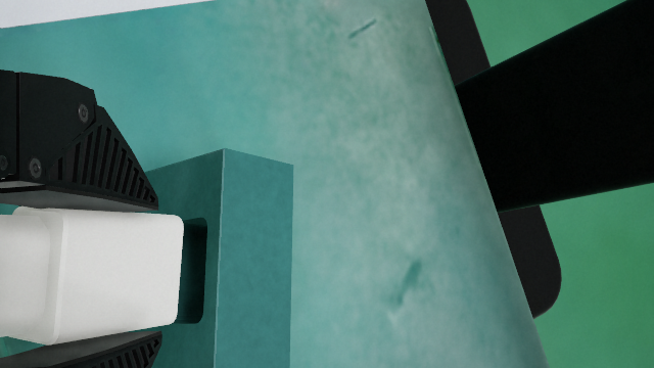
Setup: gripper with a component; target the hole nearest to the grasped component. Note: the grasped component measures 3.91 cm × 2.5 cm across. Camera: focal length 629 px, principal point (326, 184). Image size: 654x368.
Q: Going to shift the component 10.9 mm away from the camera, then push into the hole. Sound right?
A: No. Tilt the component's rear end 5 degrees up in the image and 17 degrees away from the camera, pivoting on its leading end. Roll it 8 degrees counterclockwise, as seen from its rear end. Then make that move, and guide it straight in.

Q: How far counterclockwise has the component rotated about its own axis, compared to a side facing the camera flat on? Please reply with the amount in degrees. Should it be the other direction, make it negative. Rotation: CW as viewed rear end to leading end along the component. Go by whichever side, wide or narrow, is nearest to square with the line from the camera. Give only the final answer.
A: -7

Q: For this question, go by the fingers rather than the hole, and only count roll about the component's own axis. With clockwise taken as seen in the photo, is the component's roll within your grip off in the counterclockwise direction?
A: No

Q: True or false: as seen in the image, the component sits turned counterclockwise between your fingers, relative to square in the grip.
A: False

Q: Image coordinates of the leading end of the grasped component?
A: (155, 267)

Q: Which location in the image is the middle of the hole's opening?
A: (185, 270)

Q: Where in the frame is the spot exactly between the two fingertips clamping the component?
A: (121, 272)

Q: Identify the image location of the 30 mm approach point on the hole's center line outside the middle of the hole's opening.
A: (115, 265)

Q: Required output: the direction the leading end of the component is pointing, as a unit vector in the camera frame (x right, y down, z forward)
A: [0.45, 0.08, 0.89]

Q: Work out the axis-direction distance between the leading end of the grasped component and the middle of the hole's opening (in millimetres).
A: 19.9 mm

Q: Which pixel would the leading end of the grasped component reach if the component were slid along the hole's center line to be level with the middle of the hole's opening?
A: (201, 270)

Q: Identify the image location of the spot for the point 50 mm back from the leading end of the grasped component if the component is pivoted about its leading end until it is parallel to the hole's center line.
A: (12, 256)

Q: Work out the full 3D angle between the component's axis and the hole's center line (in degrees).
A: 18 degrees
